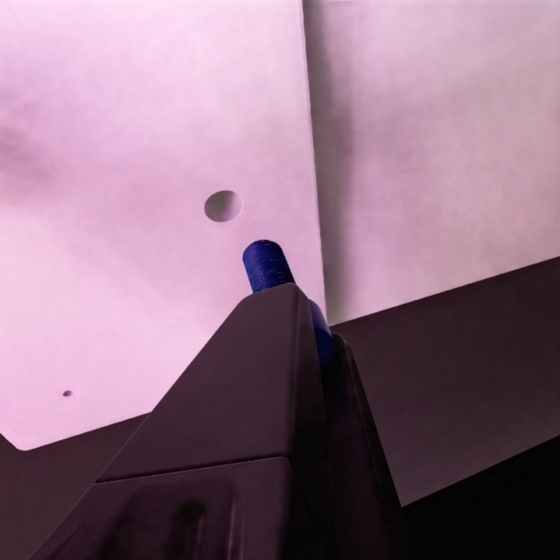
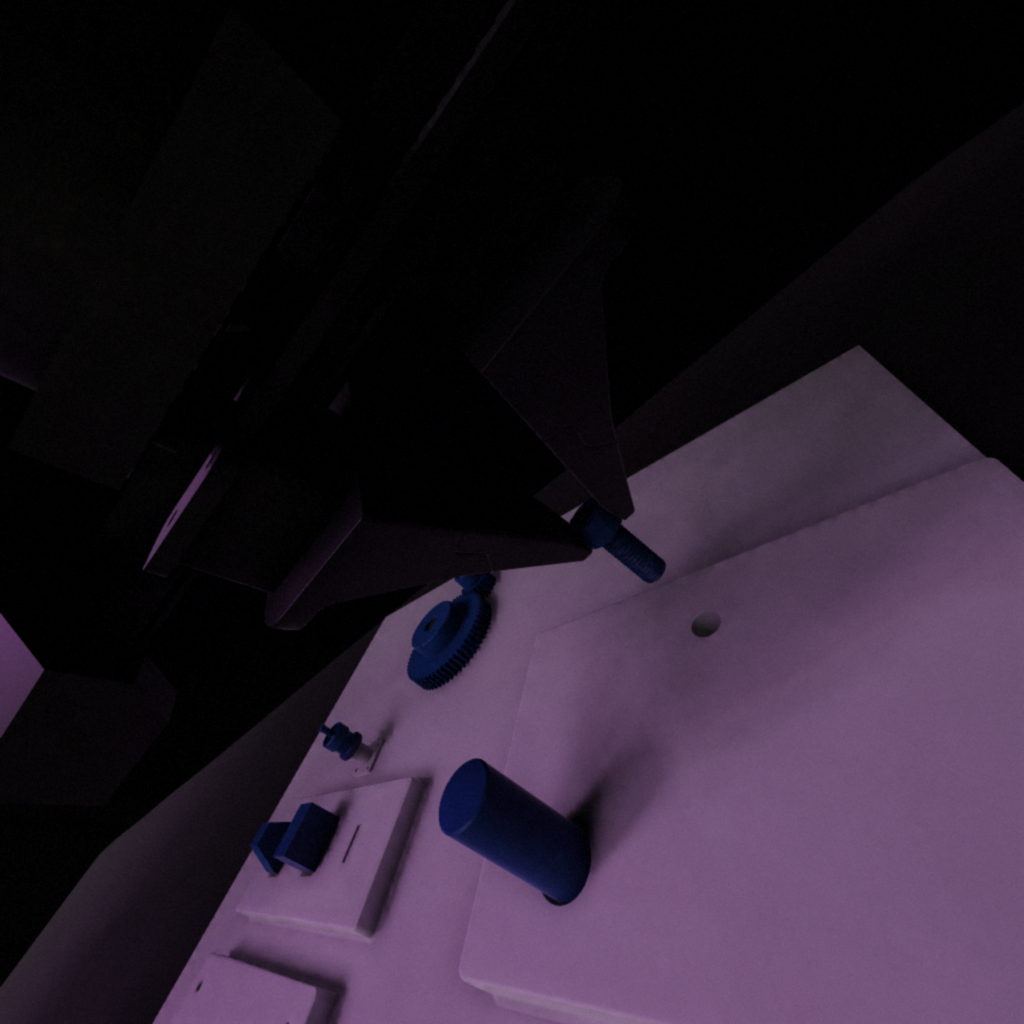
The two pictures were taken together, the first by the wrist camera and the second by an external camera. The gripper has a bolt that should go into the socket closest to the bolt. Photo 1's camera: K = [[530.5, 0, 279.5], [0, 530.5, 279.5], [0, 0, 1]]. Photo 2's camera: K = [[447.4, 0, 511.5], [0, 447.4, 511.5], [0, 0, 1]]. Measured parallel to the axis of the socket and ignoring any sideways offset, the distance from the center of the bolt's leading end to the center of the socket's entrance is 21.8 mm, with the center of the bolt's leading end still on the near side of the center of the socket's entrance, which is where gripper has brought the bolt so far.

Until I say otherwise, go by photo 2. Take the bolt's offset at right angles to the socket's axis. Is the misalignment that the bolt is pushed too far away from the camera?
Yes
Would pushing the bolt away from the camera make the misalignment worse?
Yes
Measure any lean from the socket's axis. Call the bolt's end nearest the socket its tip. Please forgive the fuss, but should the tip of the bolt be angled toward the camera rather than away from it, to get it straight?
No
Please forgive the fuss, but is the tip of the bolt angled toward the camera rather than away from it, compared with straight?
Yes
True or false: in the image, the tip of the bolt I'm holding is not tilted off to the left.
True
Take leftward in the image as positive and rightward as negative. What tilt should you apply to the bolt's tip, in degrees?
7°
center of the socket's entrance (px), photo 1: [223, 206]
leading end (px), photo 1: [262, 255]
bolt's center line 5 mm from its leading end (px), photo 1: [267, 269]
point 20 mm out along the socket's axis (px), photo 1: [243, 264]
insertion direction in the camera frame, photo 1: [-0.28, -0.69, 0.67]
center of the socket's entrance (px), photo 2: [705, 623]
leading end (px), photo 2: [654, 571]
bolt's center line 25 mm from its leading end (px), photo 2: [592, 521]
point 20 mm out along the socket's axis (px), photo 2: [667, 581]
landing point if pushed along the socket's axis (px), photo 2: [695, 615]
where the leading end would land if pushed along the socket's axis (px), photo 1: [238, 192]
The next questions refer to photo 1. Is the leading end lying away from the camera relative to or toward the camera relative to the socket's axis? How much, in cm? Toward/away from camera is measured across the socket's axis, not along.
toward, 0.2 cm
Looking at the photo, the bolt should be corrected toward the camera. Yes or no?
No
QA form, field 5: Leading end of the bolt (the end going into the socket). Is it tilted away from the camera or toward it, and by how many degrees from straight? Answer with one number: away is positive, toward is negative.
7°
